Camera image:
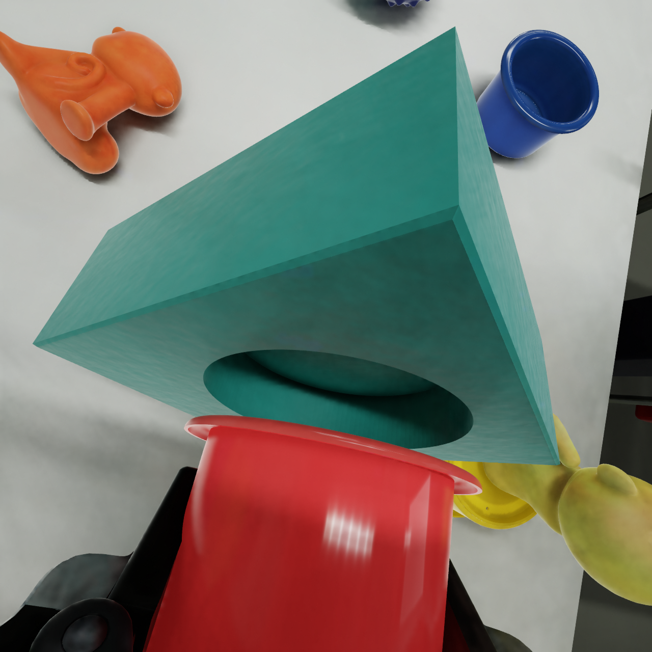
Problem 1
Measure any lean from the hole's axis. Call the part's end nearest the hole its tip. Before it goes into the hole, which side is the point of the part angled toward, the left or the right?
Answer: It's angled toward the right.

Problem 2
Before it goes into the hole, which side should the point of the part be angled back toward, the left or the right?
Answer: It should be angled back toward the left.

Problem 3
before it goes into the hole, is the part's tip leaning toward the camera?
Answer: yes

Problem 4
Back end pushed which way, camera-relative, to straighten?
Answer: Toward the camera.

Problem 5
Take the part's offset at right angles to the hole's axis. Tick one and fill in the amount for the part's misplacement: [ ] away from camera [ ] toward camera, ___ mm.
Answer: Toward camera, 7.0 mm

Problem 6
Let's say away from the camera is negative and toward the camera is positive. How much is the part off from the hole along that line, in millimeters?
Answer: +7.0 mm

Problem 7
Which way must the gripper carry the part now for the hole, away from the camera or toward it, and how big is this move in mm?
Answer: Away from the camera, 7.0 mm.

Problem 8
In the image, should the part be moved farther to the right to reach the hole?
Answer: No
